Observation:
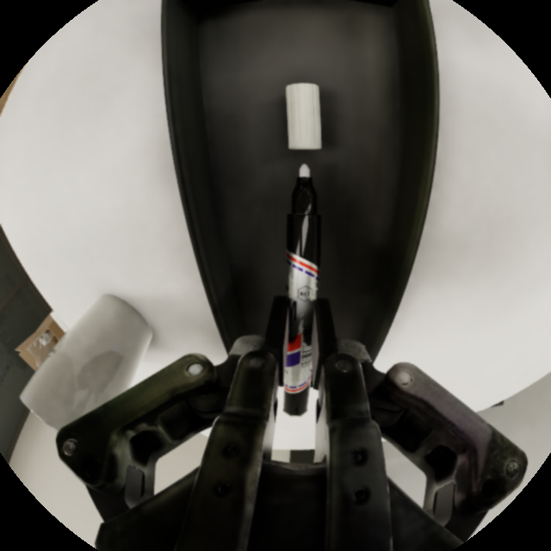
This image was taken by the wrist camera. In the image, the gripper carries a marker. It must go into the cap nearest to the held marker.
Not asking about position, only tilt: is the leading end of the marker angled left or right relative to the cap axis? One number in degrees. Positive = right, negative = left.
1

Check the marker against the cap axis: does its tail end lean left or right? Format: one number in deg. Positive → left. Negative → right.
1

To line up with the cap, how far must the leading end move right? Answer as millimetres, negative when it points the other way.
0.5

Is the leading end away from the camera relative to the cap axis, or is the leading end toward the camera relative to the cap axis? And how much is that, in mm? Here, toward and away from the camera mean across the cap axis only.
Can't tell exactly from this view: probably between 11.0 mm toward and 18.0 mm away. A closer look or another angle would help.

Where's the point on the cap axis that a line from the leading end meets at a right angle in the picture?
(305,162)

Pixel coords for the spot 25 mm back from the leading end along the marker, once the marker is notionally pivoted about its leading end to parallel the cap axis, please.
(305,219)

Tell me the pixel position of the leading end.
(304,163)

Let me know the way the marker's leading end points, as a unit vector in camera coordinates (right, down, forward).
[-0.01, -0.95, -0.30]

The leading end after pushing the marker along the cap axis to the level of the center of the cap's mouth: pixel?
(303,149)

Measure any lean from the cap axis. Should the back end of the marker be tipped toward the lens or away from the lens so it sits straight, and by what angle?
Away from the lens, 18°

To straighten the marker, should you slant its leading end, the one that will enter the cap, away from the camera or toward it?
toward

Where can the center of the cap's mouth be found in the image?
(305,148)

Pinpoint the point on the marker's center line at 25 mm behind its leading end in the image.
(304,223)

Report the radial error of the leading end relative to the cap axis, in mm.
3.7 mm
